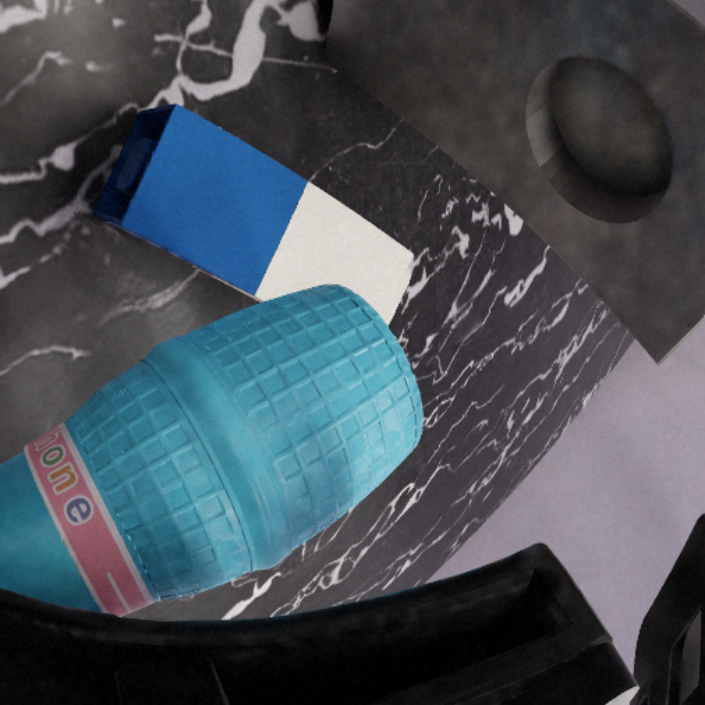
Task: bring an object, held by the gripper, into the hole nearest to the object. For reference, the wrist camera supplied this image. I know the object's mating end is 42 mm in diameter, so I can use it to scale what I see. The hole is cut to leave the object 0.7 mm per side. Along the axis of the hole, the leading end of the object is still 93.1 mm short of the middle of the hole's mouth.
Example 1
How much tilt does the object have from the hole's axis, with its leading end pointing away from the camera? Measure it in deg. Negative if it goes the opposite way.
-11
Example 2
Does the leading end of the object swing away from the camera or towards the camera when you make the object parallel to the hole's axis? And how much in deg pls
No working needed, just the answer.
11° away
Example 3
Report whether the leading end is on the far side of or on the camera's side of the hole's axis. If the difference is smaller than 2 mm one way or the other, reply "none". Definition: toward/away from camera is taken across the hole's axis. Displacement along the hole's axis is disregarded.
far side
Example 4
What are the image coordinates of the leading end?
(374, 363)
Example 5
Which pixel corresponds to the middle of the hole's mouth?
(597, 141)
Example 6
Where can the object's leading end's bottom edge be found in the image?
(417, 442)
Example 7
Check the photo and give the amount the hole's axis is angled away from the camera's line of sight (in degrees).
31
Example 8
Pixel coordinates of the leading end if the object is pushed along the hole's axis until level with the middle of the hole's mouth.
(573, 182)
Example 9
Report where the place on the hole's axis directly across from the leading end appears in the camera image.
(400, 320)
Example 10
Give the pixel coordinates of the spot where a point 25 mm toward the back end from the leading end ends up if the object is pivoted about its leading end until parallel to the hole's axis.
(286, 434)
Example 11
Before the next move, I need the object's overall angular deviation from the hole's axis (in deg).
13
